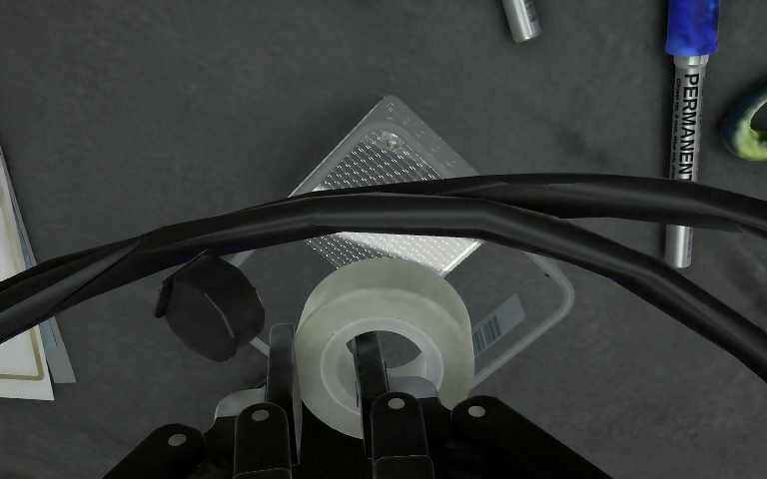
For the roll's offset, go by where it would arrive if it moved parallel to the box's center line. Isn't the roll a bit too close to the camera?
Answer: Yes
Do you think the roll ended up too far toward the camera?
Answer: Yes
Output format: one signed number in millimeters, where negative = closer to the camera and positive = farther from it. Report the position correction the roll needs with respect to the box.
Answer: 9.5
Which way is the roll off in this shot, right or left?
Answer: It's off to the left.
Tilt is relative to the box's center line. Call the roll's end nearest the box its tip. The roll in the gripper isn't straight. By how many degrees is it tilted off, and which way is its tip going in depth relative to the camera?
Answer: 2°, tip away from the camera
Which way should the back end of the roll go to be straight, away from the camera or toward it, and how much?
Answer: Away from the camera, 2 degrees.
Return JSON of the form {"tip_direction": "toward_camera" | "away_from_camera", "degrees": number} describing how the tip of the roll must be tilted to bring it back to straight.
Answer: {"tip_direction": "toward_camera", "degrees": 2}
